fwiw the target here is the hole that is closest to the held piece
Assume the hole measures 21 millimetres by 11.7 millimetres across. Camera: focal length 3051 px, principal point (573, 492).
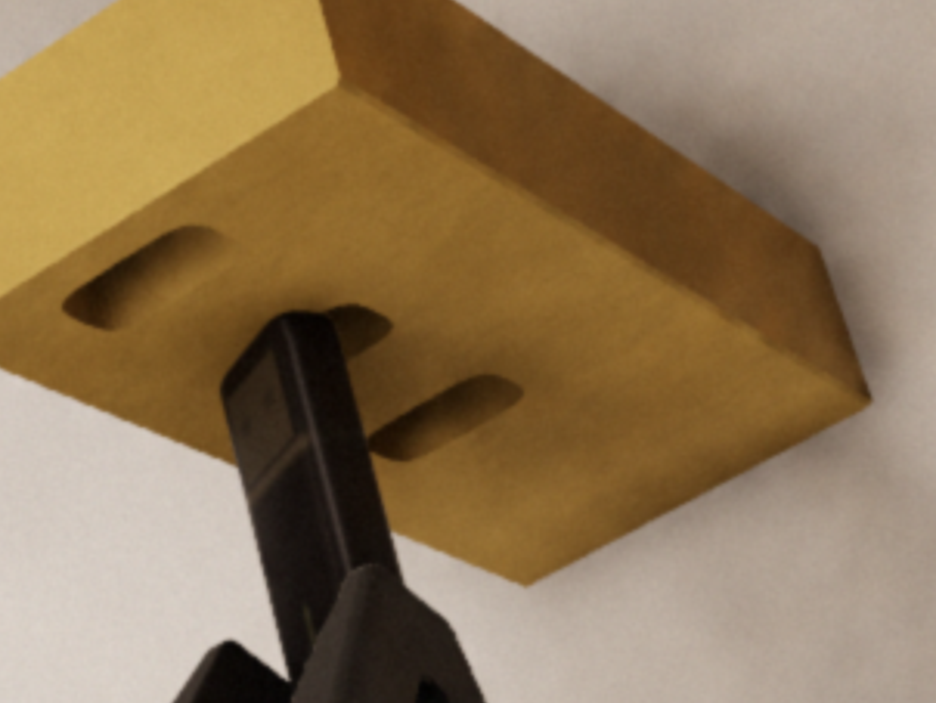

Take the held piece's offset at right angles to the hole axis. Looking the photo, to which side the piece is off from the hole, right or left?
Left
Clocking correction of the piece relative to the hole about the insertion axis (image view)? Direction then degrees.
CW 24 deg
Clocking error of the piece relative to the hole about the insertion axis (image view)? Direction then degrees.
CCW 24 deg
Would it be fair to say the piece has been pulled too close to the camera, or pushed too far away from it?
pulled
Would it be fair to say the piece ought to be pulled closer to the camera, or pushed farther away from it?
pushed
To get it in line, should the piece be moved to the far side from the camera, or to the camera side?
To the far side from the camera, 5.2 mm.
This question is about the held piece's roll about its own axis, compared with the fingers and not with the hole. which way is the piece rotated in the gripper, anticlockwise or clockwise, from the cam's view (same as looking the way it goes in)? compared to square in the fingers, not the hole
anticlockwise
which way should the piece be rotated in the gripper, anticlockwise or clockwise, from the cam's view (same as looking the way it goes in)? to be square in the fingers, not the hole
clockwise
